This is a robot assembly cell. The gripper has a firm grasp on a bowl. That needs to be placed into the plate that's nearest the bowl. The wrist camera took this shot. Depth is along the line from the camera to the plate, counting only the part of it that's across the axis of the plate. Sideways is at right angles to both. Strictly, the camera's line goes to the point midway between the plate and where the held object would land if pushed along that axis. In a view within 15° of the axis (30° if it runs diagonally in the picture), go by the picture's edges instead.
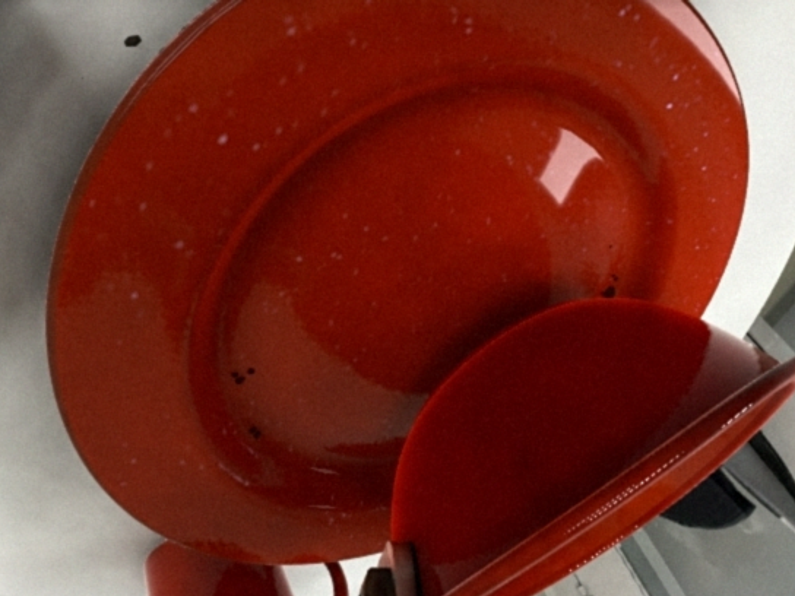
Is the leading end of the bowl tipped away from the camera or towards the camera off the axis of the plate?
towards
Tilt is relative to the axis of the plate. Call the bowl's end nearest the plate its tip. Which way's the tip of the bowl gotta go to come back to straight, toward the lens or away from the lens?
Away
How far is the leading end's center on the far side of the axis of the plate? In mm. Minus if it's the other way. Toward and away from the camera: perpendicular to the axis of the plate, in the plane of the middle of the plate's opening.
+25.5
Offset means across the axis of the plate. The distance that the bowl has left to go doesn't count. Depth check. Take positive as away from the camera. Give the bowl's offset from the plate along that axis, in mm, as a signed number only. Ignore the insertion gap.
+25.5
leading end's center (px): (522, 396)
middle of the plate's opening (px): (509, 349)
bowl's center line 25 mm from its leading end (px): (560, 448)
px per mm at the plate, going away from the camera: 1.6
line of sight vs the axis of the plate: 57°
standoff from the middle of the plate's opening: 3.8 mm
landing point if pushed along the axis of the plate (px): (517, 389)
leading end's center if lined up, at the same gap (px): (515, 357)
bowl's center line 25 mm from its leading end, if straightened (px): (559, 447)
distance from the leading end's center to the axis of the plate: 26.2 mm
